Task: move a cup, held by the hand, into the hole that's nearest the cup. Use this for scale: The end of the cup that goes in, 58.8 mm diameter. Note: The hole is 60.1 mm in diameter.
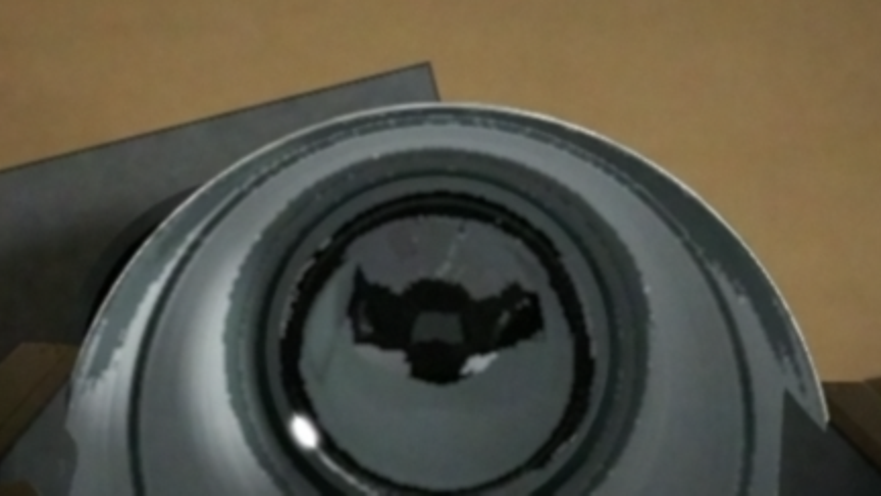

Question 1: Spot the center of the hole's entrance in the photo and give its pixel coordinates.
[247, 359]

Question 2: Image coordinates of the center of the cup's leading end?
[437, 346]

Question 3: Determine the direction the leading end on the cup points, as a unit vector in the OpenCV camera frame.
[-0.01, 0.01, 1.00]

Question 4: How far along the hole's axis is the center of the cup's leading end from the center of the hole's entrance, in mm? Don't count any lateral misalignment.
Unclear when looking along the axis: about 8 to 35 mm. A look from the side would settle it.

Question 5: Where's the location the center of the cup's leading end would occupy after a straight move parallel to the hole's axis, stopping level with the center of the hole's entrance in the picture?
[439, 356]

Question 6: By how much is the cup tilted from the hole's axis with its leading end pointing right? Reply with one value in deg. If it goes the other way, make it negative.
-1

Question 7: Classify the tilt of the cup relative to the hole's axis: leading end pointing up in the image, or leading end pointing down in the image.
up

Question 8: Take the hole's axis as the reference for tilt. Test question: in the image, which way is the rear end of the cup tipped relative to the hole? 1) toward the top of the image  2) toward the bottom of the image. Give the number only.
2

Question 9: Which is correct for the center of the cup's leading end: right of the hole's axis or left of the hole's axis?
right

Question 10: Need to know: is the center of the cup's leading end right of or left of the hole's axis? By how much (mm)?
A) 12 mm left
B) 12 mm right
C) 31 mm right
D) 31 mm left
C
